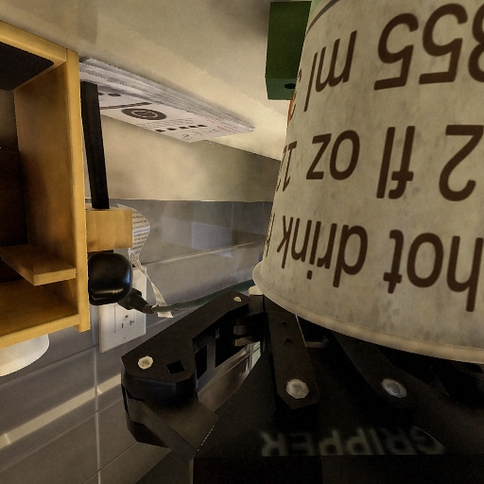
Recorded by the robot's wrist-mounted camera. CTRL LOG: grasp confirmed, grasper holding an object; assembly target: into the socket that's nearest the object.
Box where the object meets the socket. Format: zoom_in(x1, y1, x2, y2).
zoom_in(240, 50, 340, 150)
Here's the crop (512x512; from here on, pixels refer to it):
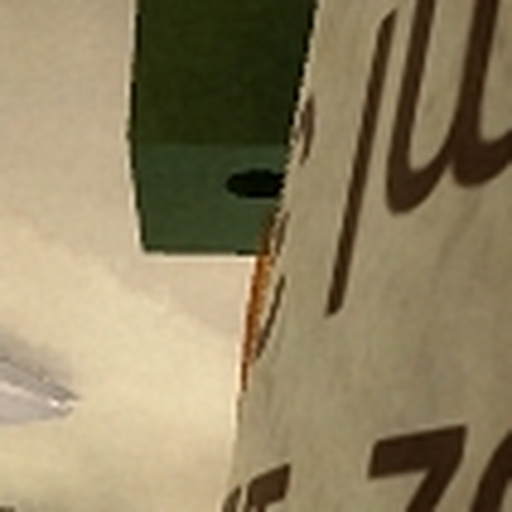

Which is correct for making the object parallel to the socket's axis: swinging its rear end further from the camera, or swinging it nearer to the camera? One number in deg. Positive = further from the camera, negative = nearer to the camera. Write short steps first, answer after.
Leading end at [283, 210]
10 mm back along its center line: [273, 322]
If it were straight, that would be at [273, 320]
The difference has a component of 3.4 px further from the camera
At about 3.1 px/mm, that's 3.4 / 3.1 = 1.1 mm
Its rear end leans asin(1.1 / 10) = 6° that way, so its leading end points nearer to the camera
Final answer: -6
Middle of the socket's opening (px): [258, 184]
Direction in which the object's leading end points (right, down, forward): [0.04, -0.96, -0.29]
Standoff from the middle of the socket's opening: 1.6 mm
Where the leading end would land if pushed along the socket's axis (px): [285, 192]
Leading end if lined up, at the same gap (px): [257, 203]
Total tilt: 6 degrees
